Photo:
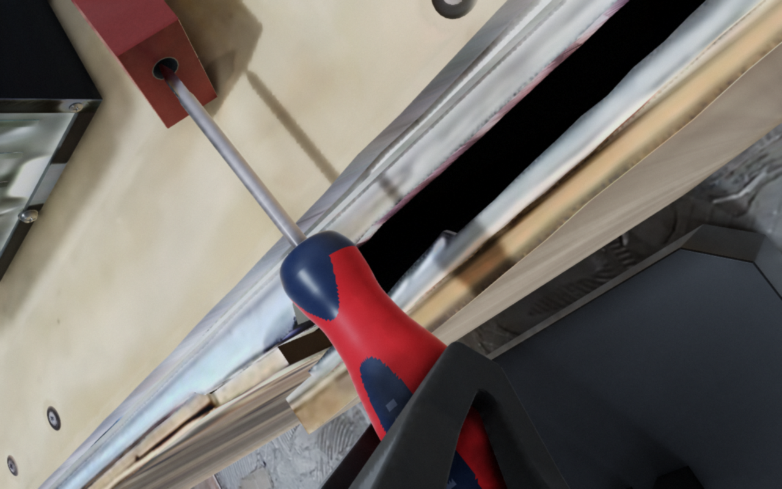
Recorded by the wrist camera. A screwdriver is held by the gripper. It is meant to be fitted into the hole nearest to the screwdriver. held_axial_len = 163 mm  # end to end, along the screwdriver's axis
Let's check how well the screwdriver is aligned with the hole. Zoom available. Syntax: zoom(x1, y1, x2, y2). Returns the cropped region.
zoom(110, 40, 220, 150)
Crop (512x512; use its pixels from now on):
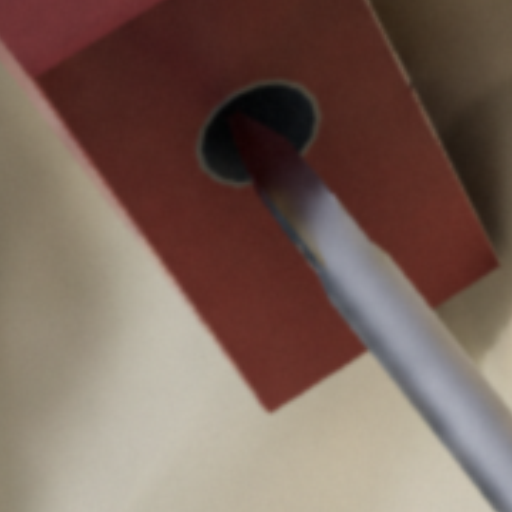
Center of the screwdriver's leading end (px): (233, 117)
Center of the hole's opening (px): (259, 133)
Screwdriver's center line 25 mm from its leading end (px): (450, 392)
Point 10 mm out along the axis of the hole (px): (341, 238)
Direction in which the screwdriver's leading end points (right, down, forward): [-0.62, -0.74, 0.25]
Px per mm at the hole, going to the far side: 10.9
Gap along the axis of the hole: 1 mm
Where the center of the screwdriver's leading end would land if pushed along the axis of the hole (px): (225, 107)
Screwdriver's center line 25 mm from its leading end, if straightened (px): (446, 390)

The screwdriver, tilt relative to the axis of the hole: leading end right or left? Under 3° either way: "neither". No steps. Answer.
neither

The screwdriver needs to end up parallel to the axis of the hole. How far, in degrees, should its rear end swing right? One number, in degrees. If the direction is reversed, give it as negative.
0

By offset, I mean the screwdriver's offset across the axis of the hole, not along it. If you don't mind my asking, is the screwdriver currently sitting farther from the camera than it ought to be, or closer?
closer

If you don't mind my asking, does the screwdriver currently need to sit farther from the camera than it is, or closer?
farther
